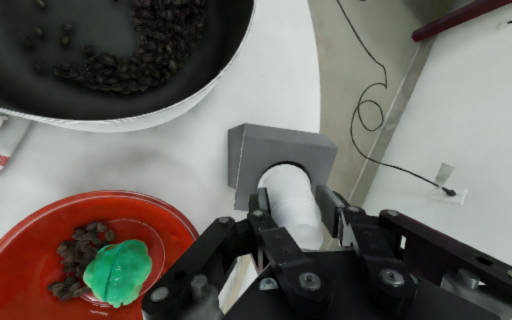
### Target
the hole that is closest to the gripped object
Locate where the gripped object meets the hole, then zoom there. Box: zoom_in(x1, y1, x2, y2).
zoom_in(190, 120, 340, 270)
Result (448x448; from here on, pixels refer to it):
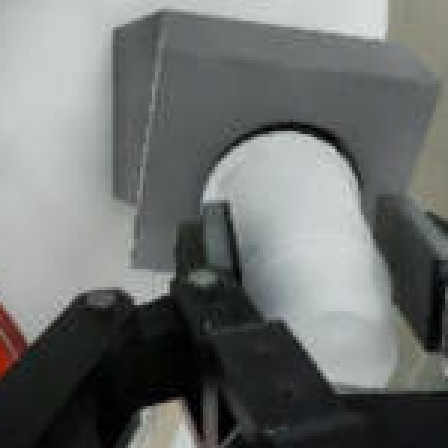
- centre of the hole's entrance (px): (284, 194)
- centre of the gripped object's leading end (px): (280, 204)
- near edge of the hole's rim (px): (264, 126)
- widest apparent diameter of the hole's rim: 159 px
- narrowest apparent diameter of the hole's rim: 135 px
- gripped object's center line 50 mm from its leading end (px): (313, 305)
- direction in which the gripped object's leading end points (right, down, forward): [-0.04, -0.36, 0.93]
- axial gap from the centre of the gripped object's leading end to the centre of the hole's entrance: 2.6 mm
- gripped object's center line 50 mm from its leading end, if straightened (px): (311, 317)
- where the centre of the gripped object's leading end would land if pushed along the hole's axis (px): (278, 199)

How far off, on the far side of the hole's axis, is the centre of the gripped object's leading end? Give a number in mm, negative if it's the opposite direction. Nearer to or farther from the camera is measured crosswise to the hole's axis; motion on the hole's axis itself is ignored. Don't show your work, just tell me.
1.2

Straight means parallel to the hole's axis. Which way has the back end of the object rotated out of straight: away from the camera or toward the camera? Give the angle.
Toward the camera, 4°

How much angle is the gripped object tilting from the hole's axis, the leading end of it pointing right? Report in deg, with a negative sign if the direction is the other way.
-1
